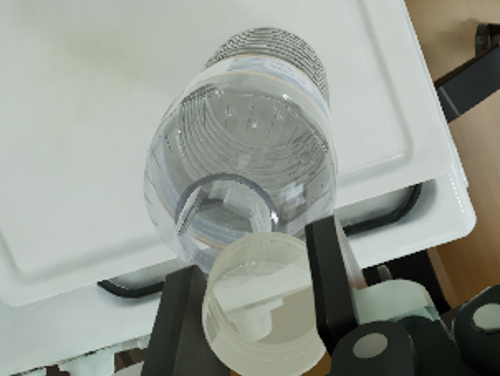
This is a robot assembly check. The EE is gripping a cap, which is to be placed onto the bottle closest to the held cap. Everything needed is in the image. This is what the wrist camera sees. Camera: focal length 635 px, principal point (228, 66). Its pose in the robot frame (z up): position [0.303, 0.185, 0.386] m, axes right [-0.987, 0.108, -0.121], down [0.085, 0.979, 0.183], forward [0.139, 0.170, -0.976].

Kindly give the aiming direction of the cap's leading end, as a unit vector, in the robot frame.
[0.01, 0.06, -1.00]
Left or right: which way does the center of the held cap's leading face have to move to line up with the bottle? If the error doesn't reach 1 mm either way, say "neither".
Left
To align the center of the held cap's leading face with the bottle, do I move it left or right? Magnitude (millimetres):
Left, 13.7 mm
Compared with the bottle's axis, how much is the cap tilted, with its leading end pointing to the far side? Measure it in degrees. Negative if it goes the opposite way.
4
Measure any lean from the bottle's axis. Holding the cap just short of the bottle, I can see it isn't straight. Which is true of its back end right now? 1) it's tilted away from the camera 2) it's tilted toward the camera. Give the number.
2
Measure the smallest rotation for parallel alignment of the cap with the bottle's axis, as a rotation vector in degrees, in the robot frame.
[-4, 1, 0]
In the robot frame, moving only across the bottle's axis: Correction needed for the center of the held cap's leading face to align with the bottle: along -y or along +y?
-y
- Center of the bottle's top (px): (220, 241)
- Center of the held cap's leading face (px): (269, 291)
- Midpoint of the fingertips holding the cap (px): (267, 275)
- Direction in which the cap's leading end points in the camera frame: [0.12, -0.12, 0.99]
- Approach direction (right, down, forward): [0.12, -0.18, 0.98]
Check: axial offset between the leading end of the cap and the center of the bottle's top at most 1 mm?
No
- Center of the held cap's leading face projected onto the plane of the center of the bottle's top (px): (274, 248)
